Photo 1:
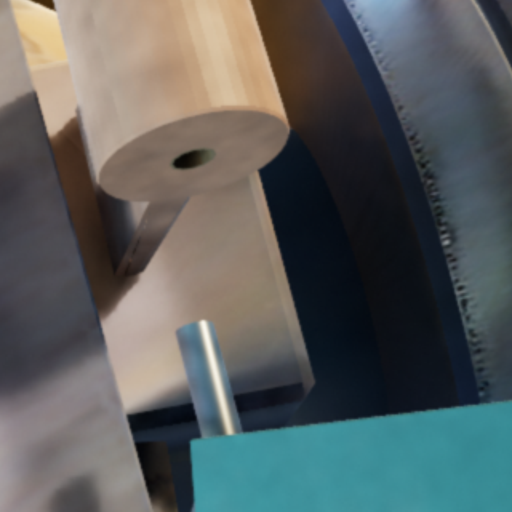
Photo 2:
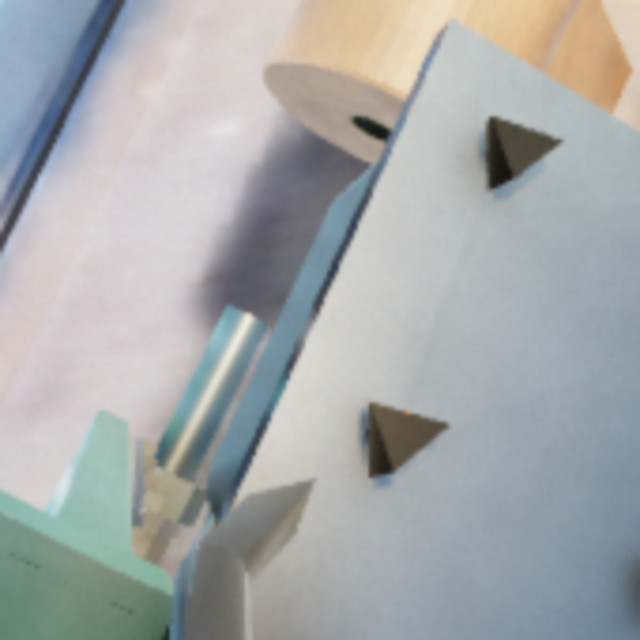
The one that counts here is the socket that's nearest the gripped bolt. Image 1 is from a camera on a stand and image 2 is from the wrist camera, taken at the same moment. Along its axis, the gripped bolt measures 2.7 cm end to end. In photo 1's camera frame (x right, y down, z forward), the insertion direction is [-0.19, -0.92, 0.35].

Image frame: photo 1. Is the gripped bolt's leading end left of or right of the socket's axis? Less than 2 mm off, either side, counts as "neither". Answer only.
left

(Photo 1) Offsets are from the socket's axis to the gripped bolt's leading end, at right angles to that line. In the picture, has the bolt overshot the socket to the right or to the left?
It has overshot to the left.
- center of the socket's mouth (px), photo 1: (192, 159)
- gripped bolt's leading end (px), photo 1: (194, 327)
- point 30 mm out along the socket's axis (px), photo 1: (240, 332)
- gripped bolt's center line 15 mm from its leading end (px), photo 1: (218, 421)
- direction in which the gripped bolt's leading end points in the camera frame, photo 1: [-0.19, -0.92, 0.34]
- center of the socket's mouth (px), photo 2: (375, 129)
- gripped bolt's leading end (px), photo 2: (247, 316)
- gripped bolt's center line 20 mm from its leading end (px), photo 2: (177, 458)
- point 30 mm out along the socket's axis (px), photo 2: (269, 344)
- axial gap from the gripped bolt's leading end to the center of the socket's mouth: 28 mm
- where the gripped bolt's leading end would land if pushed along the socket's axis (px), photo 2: (341, 126)
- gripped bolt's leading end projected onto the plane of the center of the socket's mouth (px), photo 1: (153, 169)
